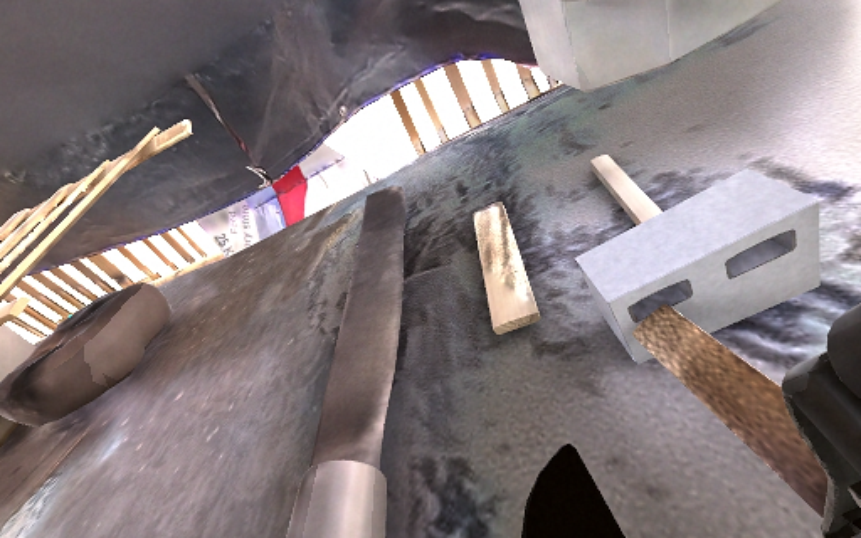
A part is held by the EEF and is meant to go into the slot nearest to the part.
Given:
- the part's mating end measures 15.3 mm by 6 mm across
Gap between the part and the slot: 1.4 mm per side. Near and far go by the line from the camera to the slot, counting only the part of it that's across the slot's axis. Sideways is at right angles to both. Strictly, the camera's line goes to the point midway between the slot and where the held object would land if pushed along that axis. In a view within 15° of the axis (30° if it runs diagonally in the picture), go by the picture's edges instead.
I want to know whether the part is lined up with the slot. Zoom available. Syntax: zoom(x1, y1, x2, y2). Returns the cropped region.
zoom(570, 258, 850, 538)
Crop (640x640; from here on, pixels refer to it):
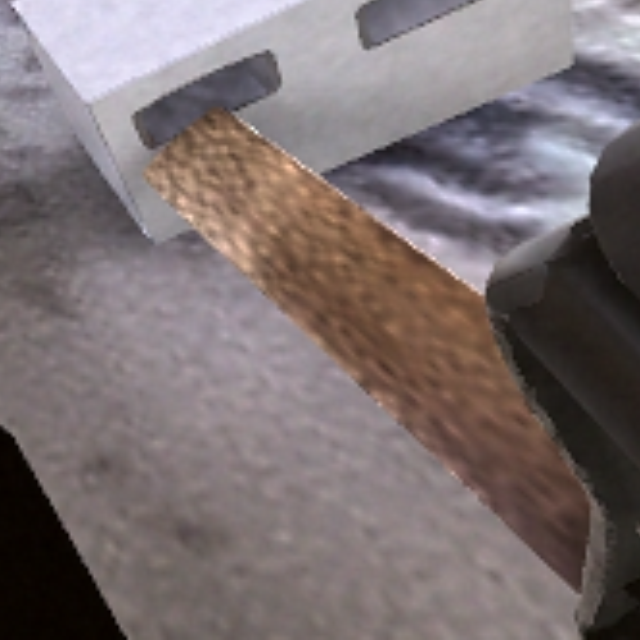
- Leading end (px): (186, 147)
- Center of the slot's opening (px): (206, 99)
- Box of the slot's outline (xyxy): [141, 58, 271, 141]
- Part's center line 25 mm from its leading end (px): (324, 261)
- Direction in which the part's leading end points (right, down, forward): [-0.16, -0.44, 0.88]
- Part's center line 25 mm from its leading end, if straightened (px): (300, 281)
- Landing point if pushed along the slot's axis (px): (180, 139)
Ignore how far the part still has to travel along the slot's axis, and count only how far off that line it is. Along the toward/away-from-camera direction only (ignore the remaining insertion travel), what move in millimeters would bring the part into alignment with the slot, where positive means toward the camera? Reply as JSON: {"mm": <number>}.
{"mm": 4}
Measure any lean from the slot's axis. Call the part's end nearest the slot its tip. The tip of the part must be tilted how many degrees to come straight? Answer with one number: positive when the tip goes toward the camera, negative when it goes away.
+2°
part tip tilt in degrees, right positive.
-8
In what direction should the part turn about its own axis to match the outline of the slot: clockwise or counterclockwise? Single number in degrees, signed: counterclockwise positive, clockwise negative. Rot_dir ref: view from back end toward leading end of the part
-18
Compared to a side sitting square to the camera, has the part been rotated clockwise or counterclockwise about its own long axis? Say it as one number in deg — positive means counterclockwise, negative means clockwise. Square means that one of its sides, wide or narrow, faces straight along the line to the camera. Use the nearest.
0
